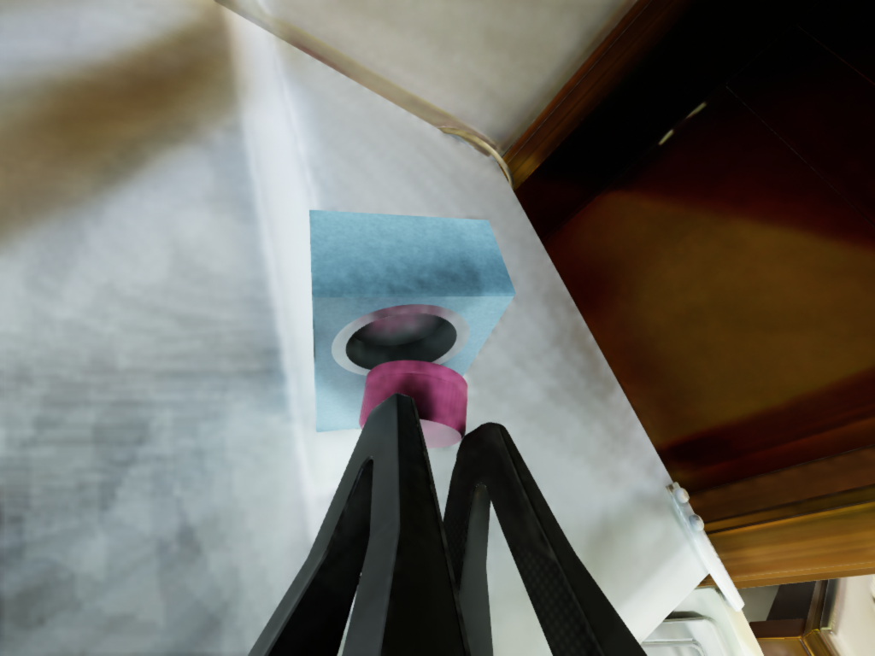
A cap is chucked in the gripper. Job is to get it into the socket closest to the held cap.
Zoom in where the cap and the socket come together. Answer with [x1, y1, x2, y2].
[280, 210, 540, 470]
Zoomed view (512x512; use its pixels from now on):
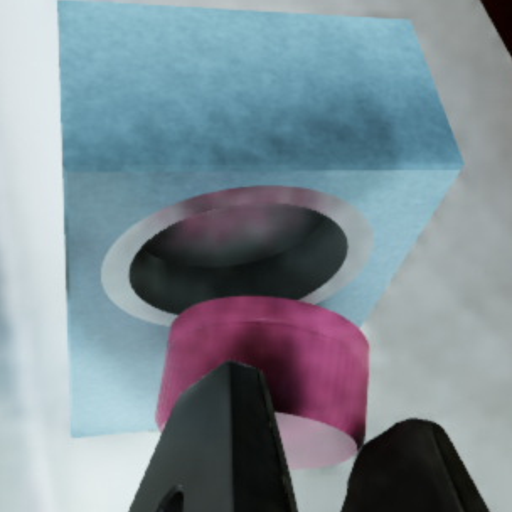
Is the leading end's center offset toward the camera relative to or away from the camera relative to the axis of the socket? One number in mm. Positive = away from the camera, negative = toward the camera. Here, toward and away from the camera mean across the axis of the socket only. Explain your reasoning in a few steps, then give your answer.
Leading end at (270, 340), socket at (241, 267)
Gap along the axis ≈ 6.1 mm
Pushed straight in, it lands at (263, 306)
Its miss has a component of 42.4 px away from the camera
Scale that way ≈ 3.11 px/mm
Offset = 42.4 / 3.11 = 13.6 mm
Answer: 13.6
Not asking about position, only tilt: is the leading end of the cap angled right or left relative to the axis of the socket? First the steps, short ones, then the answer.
Leading end at (270, 340)
10 mm back along its center line: (263, 402)
If it were straight, that would be at (281, 401)
The difference has a component of 17.8 px left
At about 6.75 px/mm, that's 17.8 / 6.75 = 2.6 mm
Its tail end leans asin(2.6 / 10) = 15° that way, so its leading end points right
Answer: right
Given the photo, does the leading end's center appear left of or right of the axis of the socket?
right
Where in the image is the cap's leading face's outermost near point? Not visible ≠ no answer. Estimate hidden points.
(262, 294)
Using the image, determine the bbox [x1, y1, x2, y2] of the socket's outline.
[129, 203, 347, 318]
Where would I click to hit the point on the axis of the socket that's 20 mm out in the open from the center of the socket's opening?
(263, 397)
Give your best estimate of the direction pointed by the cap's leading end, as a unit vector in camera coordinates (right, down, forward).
[0.07, -0.85, 0.53]
